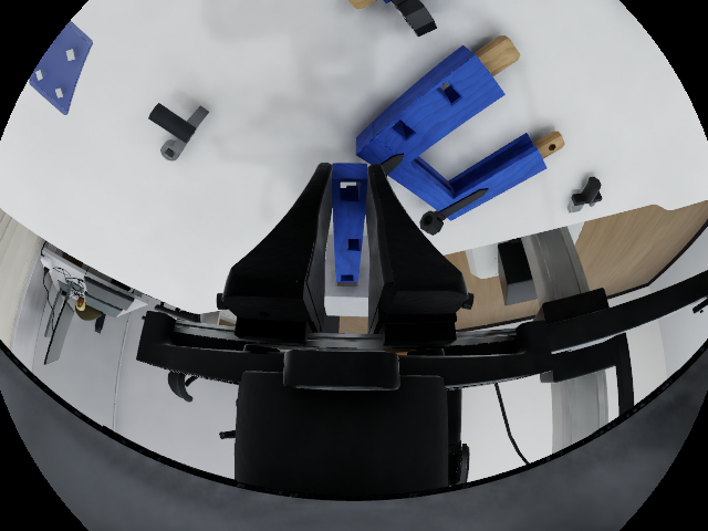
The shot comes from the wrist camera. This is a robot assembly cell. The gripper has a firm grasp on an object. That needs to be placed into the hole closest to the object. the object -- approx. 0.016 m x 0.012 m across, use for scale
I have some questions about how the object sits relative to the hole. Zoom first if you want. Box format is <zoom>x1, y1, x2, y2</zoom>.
<zoom>300, 200, 420, 320</zoom>
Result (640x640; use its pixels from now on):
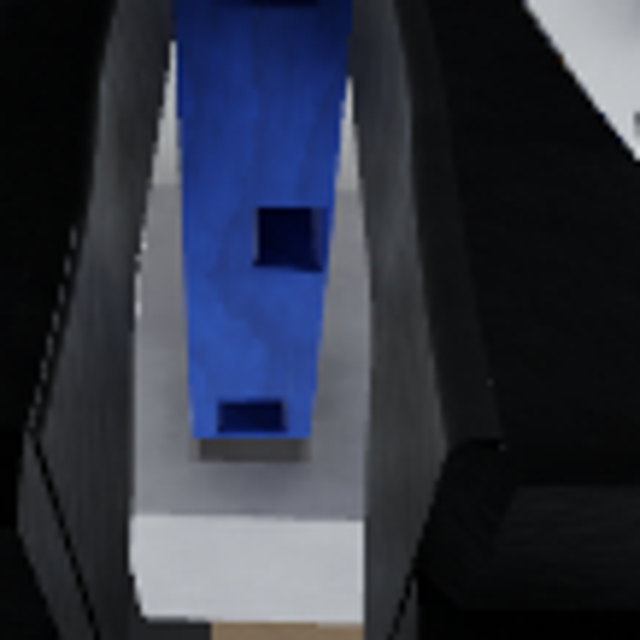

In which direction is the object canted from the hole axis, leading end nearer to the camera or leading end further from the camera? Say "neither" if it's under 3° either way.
Nearer

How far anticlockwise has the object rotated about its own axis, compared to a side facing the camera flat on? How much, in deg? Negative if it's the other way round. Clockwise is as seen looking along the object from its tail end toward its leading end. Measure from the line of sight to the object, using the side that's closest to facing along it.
+2.3

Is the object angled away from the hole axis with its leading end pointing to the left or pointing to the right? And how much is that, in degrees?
0.4° left

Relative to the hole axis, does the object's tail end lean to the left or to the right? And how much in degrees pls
0.4° right
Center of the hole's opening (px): (249, 419)
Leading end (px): (250, 400)
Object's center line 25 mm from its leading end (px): (253, 296)
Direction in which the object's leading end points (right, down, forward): [-0.04, 0.53, 0.85]
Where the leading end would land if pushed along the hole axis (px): (250, 423)
